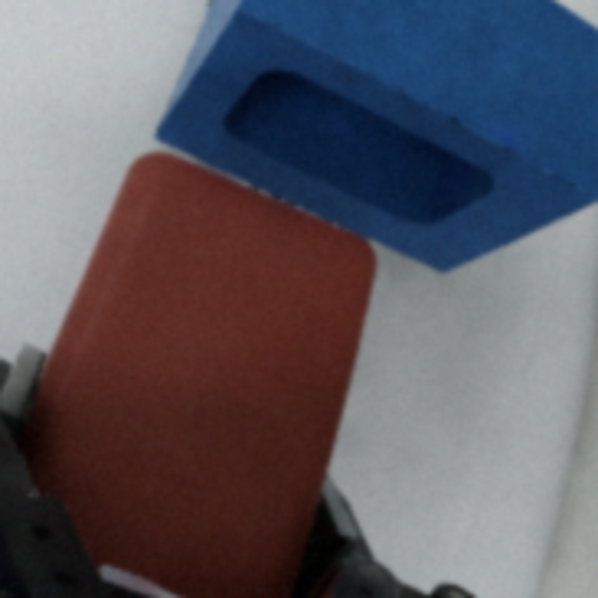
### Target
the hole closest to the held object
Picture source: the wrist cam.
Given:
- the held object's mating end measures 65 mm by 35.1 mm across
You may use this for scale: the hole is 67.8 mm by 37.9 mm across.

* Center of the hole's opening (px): (358, 156)
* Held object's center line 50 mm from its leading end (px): (186, 400)
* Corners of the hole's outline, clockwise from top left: (270, 59), (508, 183), (424, 230), (214, 129)
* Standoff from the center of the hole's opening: 20.1 mm
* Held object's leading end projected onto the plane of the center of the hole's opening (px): (270, 146)
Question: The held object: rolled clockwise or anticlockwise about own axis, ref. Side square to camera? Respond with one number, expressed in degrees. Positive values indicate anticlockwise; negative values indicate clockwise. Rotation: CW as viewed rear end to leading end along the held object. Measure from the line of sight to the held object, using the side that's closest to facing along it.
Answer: -13
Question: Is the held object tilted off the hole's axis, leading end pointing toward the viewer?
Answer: No
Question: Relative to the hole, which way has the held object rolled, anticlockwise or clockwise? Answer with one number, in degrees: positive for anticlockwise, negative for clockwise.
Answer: +2
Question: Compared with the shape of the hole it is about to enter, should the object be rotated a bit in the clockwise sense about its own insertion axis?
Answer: Yes
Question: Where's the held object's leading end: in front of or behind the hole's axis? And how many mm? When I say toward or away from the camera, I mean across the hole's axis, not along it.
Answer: Behind, 7.5 mm
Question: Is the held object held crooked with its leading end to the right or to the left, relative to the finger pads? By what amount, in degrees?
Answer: Left, 1°
